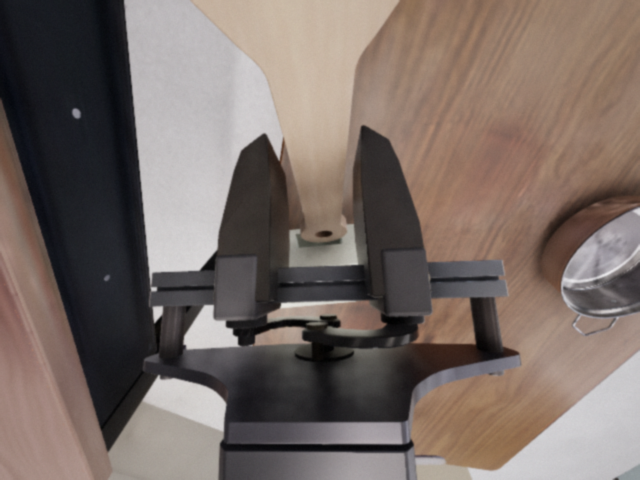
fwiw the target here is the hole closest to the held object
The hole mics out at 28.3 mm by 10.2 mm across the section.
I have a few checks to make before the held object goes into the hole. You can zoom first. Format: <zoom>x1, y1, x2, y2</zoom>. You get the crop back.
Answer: <zoom>180, 50, 450, 320</zoom>
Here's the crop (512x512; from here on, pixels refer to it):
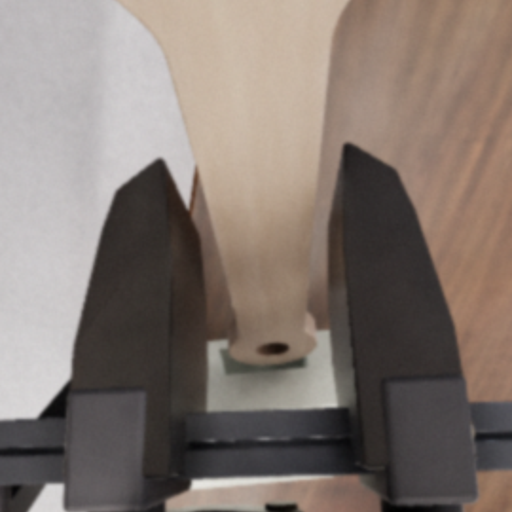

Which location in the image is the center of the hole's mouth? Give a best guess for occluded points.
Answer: [262, 358]

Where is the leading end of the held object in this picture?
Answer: [273, 354]

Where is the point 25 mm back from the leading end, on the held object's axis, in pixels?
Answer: [270, 319]

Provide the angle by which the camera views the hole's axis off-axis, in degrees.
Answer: 34°

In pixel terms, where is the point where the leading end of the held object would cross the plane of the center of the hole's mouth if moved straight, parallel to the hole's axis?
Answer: [274, 362]

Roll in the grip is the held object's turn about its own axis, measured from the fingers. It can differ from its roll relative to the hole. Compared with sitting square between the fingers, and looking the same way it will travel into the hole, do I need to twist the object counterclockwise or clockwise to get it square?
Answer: clockwise

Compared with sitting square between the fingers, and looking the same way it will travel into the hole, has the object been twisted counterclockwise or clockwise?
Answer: counterclockwise

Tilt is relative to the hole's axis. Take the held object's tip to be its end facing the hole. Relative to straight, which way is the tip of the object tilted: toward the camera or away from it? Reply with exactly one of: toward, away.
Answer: away

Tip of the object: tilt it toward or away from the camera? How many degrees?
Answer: Toward, 13°
